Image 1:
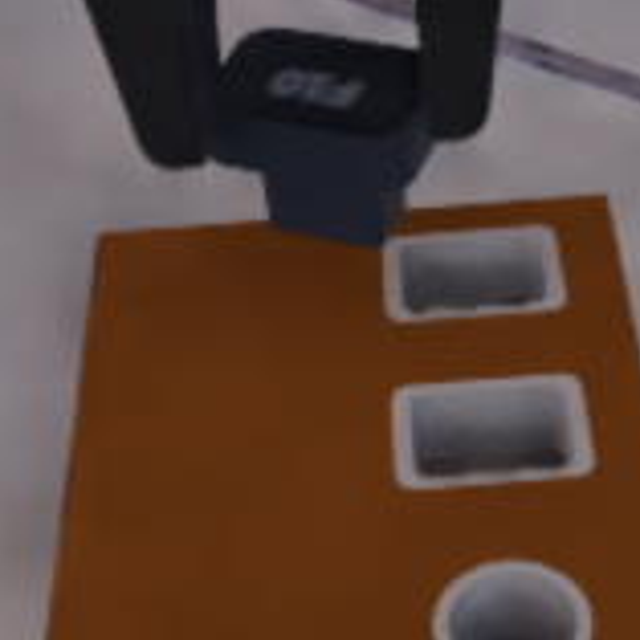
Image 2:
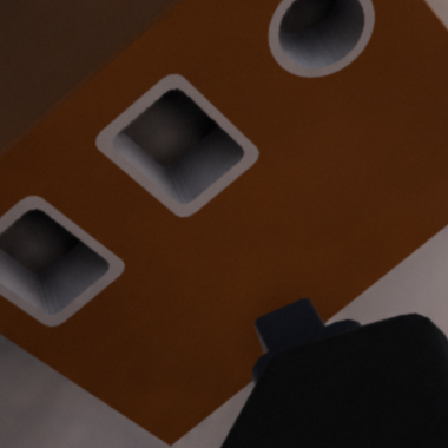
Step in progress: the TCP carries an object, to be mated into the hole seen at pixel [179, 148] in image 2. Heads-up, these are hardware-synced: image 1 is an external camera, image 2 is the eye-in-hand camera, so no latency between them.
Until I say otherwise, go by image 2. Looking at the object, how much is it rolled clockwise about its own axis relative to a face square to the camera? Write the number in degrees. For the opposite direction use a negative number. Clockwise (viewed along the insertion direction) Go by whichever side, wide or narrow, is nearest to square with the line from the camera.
8

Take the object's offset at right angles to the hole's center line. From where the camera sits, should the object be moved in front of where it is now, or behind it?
in front

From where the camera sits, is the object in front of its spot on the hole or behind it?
behind

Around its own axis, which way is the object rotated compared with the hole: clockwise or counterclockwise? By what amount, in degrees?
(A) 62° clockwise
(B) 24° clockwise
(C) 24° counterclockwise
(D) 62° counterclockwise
B

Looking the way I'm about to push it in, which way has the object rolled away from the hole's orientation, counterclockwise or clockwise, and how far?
Clockwise, 24°.

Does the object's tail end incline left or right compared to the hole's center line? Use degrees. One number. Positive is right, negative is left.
2

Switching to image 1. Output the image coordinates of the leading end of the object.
(338, 214)

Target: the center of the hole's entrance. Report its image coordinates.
(490, 429)

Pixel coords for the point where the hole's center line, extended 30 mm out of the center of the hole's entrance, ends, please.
(473, 102)

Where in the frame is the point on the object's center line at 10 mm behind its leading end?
(323, 98)

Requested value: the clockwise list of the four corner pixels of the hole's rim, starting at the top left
(408, 395), (562, 383), (576, 466), (414, 478)

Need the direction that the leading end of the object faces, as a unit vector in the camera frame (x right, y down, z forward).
[0.08, 0.80, 0.60]

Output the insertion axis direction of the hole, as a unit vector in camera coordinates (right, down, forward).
[0.06, 0.82, 0.58]

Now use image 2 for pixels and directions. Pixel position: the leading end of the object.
(291, 339)

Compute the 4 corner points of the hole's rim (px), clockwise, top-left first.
(106, 142), (175, 84), (248, 153), (183, 208)

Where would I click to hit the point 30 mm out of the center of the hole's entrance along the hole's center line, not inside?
(275, 350)

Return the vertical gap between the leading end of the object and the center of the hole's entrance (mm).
20.4 mm

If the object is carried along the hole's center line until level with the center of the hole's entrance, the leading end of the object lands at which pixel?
(227, 210)

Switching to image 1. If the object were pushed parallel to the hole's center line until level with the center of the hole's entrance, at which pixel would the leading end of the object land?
(360, 426)

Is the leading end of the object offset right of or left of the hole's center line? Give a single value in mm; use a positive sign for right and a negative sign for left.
-9.6

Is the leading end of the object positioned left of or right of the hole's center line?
Left
